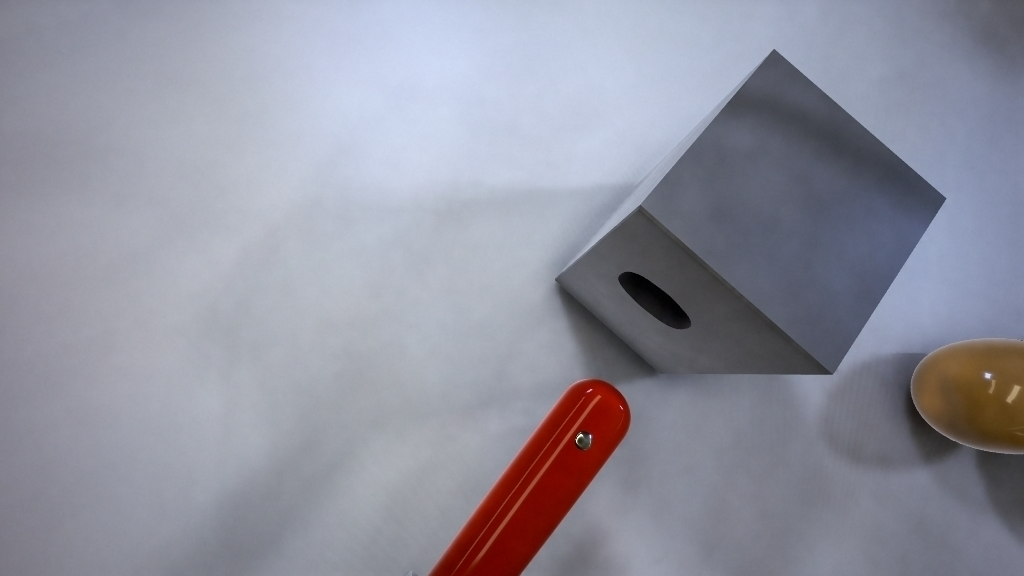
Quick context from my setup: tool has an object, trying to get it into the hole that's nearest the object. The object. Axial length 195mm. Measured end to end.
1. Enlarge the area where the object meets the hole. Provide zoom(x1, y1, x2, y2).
zoom(370, 106, 840, 576)
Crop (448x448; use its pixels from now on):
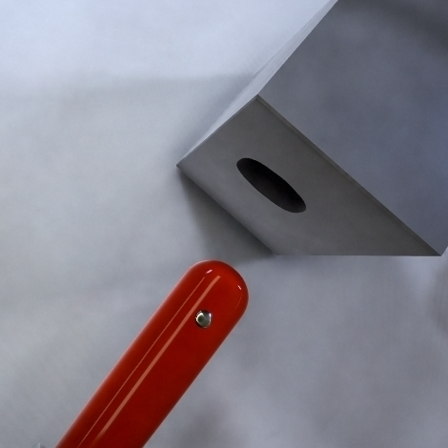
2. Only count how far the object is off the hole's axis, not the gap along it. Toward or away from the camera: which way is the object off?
Toward the camera
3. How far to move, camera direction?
3.9 mm away from the camera.
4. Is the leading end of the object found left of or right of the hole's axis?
right
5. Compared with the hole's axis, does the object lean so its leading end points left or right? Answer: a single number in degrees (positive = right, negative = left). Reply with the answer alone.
-1
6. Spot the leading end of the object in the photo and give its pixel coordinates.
(232, 268)
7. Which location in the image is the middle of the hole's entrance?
(270, 185)
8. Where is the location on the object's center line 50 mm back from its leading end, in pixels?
(118, 419)
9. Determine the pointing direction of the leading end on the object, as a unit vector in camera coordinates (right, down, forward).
[0.64, -0.73, 0.22]
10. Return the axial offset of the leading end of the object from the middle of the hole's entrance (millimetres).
28.7 mm
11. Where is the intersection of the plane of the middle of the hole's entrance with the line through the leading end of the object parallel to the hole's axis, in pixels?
(290, 194)
